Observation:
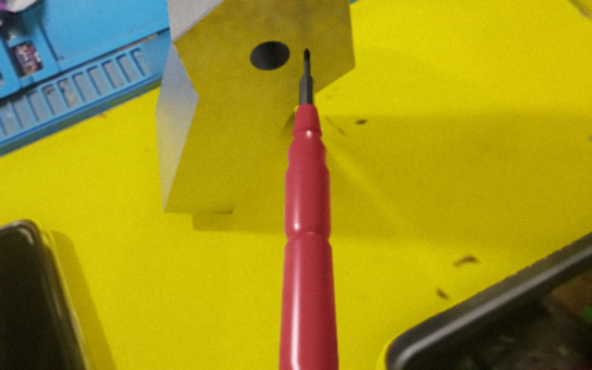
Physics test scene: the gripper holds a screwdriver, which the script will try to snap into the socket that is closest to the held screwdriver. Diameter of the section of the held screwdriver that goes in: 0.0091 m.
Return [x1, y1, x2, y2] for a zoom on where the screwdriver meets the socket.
[230, 0, 430, 200]
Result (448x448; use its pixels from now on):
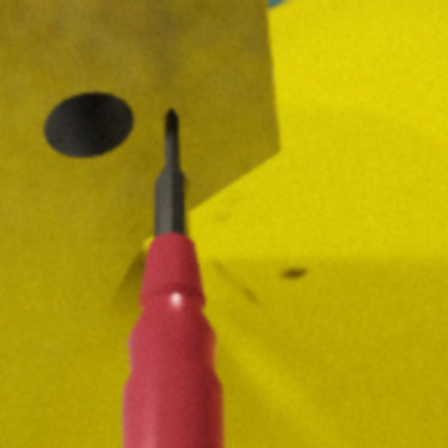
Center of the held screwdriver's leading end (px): [171, 107]
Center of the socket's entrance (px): [89, 126]
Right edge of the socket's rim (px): [133, 114]
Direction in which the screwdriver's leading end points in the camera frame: [0.00, -0.86, 0.51]
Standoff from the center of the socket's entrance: 2 mm
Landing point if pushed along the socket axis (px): [167, 94]
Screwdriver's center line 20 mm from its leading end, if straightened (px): [207, 243]
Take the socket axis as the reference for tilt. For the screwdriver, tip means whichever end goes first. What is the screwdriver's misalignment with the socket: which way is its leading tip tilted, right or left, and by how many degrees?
Right, 10.8 degrees
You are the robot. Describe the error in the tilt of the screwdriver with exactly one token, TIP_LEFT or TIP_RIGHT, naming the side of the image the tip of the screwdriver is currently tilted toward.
TIP_RIGHT
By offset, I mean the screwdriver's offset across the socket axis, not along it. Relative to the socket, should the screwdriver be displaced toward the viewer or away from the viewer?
Away from the viewer
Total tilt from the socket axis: 10.9 degrees
